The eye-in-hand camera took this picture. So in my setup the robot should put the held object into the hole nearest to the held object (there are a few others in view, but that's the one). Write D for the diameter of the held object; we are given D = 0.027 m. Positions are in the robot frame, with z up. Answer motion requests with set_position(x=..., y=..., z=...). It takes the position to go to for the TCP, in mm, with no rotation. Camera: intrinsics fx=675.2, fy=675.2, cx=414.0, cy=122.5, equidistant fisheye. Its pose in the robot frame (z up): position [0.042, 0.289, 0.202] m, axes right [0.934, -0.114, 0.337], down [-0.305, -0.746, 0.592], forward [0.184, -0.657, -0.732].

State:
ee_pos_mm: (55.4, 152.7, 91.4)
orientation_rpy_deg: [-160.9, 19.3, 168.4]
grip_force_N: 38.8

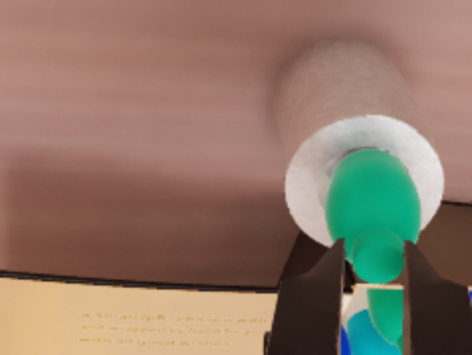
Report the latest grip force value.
38.8 N
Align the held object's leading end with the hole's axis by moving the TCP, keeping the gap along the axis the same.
set_position(x=53.3, y=150.1, z=91.7)
